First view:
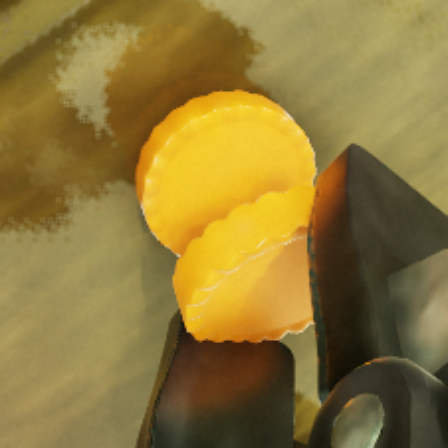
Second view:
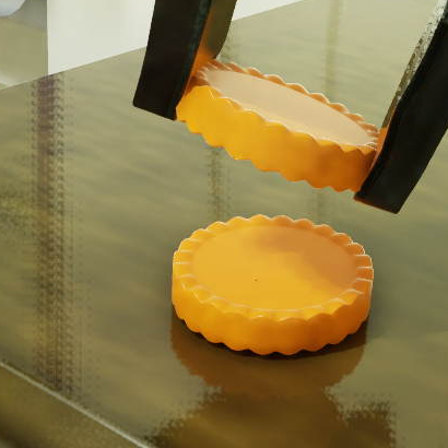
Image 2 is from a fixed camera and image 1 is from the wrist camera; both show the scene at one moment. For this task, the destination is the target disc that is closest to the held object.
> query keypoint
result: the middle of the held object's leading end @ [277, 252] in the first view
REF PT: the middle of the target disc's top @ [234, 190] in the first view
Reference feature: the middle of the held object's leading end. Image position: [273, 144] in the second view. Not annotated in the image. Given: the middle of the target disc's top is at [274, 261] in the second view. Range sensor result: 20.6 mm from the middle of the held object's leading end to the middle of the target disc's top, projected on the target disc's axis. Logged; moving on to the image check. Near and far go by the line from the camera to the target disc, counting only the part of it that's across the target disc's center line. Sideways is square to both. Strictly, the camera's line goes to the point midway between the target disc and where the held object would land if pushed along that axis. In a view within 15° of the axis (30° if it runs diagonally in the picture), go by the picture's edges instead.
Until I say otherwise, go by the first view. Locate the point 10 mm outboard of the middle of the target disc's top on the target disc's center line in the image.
[253, 221]
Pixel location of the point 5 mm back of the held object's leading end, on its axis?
[289, 280]
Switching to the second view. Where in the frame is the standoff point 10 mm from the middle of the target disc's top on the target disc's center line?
[278, 205]
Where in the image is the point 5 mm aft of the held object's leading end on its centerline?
[285, 114]
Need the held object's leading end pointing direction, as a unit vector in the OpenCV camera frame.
[-0.39, 0.89, 0.22]
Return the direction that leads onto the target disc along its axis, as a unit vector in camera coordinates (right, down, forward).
[-0.10, 0.91, 0.40]
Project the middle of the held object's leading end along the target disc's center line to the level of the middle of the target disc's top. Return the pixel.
[265, 262]
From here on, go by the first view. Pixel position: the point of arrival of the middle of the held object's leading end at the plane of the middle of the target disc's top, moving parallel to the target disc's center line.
[233, 183]
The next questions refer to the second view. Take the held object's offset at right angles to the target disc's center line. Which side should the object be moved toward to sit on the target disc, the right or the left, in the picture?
right
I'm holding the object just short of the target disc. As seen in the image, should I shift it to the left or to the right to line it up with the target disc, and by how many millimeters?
To the right, 1.4 mm
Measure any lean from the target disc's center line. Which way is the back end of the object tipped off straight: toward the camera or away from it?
The back end is tipped away from the camera.
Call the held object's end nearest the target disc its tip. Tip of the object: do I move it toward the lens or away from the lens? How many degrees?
Away from the lens, 9°
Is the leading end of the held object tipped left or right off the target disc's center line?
left
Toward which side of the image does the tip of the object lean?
Left
